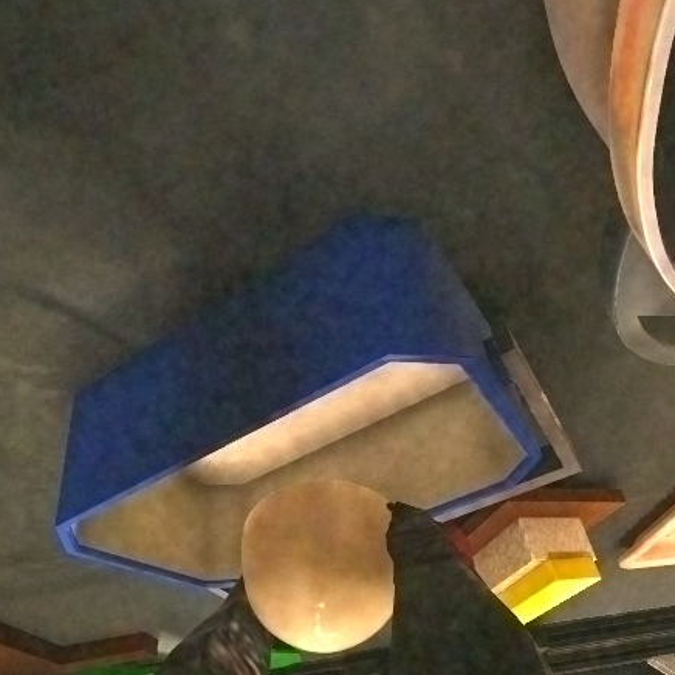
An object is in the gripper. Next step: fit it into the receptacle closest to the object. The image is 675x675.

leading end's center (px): (323,533)
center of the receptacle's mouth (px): (298,506)
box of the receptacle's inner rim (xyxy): [41, 338, 542, 592]
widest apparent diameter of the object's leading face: 159 px
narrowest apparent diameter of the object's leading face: 105 px
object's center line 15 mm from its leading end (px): (324,585)
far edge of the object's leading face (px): (326,581)
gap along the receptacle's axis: 13 mm
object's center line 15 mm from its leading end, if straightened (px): (331,593)
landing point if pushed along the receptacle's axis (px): (317,487)

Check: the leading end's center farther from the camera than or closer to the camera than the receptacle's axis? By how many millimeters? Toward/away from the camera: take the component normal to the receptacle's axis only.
10 mm closer

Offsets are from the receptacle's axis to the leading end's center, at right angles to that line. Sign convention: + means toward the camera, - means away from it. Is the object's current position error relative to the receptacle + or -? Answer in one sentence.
The error is +.

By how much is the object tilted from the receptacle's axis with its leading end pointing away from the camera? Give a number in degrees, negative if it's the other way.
17

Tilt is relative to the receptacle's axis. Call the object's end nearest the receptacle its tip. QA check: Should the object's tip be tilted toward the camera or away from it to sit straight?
The tip should be tilted 17° toward the camera.

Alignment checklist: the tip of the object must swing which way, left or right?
left

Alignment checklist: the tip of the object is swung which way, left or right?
right

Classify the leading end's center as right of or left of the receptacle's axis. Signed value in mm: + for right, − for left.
6

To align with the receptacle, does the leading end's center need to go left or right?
left
